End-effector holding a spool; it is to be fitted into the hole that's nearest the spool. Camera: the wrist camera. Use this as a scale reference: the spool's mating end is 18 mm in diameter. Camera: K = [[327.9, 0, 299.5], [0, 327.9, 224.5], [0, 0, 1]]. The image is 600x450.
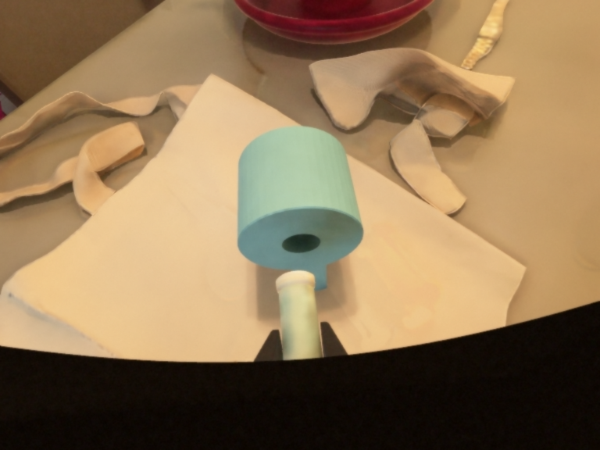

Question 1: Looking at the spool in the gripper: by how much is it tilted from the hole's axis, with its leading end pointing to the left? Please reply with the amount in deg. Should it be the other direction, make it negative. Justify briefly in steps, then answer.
Leading end at (294, 278)
30 mm back along its center line: (301, 344)
If it were straight, that would be at (301, 344)
The difference has a component of 0.5 px to the right
At about 2.39 px/mm, that's 0.5 / 2.39 = 0.2 mm
Its rear end leans asin(0.2 / 30) = 0° that way
Answer: 0

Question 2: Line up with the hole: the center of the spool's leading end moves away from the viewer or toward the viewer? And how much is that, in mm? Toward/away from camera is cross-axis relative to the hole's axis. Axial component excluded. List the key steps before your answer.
Leading end at (294, 278), hole at (301, 243)
Gap along the axis ≈ 16.6 mm
Pushed straight in, it lands at (292, 246)
Its miss has a component of 2.0 px away from the viewer
Scale that way ≈ 0.97 px/mm
Offset = 2.0 / 0.97 = 2.1 mm
Answer: Toward, 2.1 mm

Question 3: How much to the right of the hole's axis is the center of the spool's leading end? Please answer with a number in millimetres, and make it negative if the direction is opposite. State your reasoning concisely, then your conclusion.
Leading end at (294, 278), hole at (301, 243)
Gap along the axis ≈ 16.6 mm
Pushed straight in, it lands at (292, 246)
Its miss has a component of 9.3 px to the left
Scale that way ≈ 2.03 px/mm
Offset = 9.3 / 2.03 = 4.6 mm
Answer: -4.6
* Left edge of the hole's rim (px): (281, 245)
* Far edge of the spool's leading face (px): (295, 285)
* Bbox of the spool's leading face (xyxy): [275, 269, 314, 285]
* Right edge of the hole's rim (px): (320, 241)
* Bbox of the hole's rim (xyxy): [281, 233, 320, 252]
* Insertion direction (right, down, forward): [-0.09, -0.84, 0.53]
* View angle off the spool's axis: 67°
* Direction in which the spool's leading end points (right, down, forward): [-0.10, -0.84, 0.54]
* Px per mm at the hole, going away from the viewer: 1.0
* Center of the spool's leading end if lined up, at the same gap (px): (304, 275)
